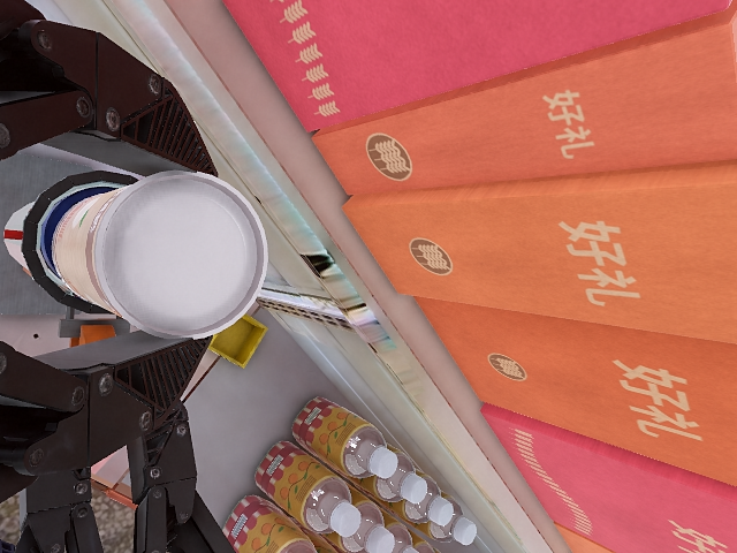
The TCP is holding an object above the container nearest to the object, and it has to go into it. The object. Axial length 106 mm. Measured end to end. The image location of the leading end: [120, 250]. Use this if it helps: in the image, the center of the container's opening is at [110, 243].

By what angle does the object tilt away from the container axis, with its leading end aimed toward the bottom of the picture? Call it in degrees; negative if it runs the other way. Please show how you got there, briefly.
Leading end at [120, 250]
50 mm back along its center line: [147, 252]
If it were straight, that would be at [146, 254]
The difference has a component of 1.6 px toward the top of the picture
At about 2.21 px/mm, that's 1.6 / 2.21 = 0.7 mm
Its back end leans asin(0.7 / 50) = 1° that way, so its leading end points toward the bottom of the picture
Answer: 1
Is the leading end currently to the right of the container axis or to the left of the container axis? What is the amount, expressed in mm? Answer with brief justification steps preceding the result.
Leading end at [120, 250], container at [110, 243]
Gap along the axis ≈ 9.7 mm
Pushed straight in, it lands at [115, 250]
Its miss has a component of 5.0 px to the right
Scale that way ≈ 2.03 px/mm
Offset = 5.0 / 2.03 = 2.5 mm
Answer: Right, 2.5 mm
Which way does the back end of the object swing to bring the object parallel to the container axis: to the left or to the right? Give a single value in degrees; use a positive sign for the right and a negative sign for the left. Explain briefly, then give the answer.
Leading end at [120, 250]
50 mm back along its center line: [147, 252]
If it were straight, that would be at [146, 254]
The difference has a component of 1.1 px to the right
At about 2.36 px/mm, that's 1.1 / 2.36 = 0.5 mm
Its back end leans asin(0.5 / 50) = 1° that way, so its leading end points to the left
Answer: -1
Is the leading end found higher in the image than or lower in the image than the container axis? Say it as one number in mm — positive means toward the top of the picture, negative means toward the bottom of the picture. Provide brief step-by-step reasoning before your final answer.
Leading end at [120, 250], container at [110, 243]
Gap along the axis ≈ 9.7 mm
Pushed straight in, it lands at [115, 250]
Its miss has a component of 6.6 px toward the bottom of the picture
Scale that way ≈ 1.83 px/mm
Offset = 6.6 / 1.83 = 3.6 mm
Answer: -3.6
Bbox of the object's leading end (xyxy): [51, 193, 178, 307]
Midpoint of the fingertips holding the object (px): [189, 255]
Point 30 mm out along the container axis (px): [123, 244]
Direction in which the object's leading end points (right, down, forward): [-0.65, -0.06, 0.76]
